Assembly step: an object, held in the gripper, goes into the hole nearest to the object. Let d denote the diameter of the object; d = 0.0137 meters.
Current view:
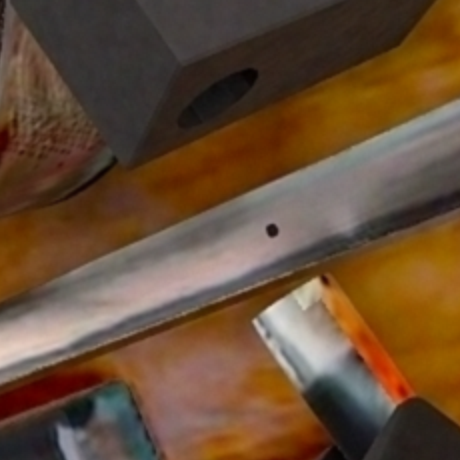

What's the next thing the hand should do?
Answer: Shift the object 8 mm right and 1 mm away from the camera. Then guide it straight in.
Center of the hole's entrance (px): [218, 98]
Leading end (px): [289, 296]
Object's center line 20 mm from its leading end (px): [368, 411]
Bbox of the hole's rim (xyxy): [176, 68, 258, 128]
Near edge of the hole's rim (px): [210, 85]
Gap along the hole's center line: 30 mm
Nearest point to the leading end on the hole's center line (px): [334, 265]
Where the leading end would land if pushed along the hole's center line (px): [172, 127]
